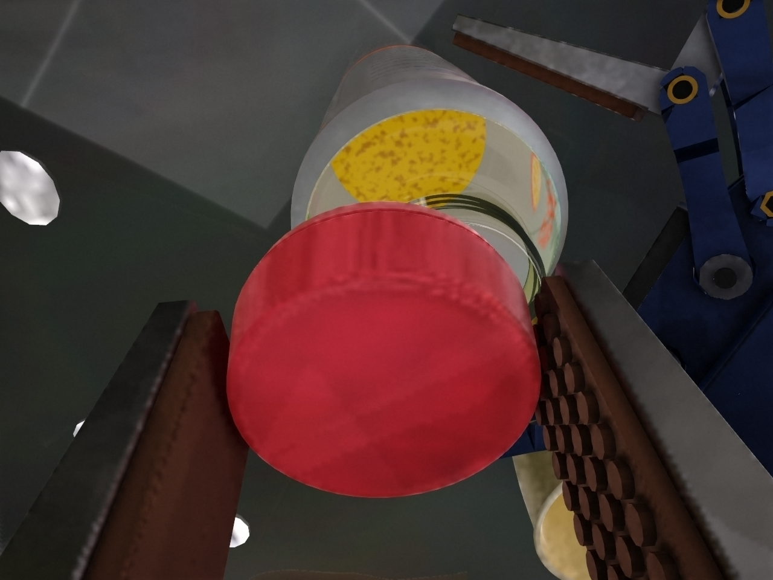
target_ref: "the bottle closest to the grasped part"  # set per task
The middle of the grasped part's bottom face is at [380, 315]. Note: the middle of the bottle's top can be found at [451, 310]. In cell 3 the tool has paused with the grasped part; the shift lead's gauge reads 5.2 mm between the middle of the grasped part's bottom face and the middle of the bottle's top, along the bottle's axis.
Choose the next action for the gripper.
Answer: Swing the grasped part's back end 7.8 degrees nearer to the camera, pivoting on its leading end. Shift the grasped part 10 mm to the right and 4 mm further from the camera. Then slide it straight on.
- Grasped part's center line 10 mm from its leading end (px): [383, 362]
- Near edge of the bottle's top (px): [440, 219]
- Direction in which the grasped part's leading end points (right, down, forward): [-0.04, -0.57, 0.82]
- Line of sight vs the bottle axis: 30.3 degrees
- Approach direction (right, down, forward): [-0.02, -0.46, 0.89]
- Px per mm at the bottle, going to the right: 6.5
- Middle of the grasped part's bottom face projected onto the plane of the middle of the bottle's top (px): [380, 298]
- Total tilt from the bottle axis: 7.8 degrees
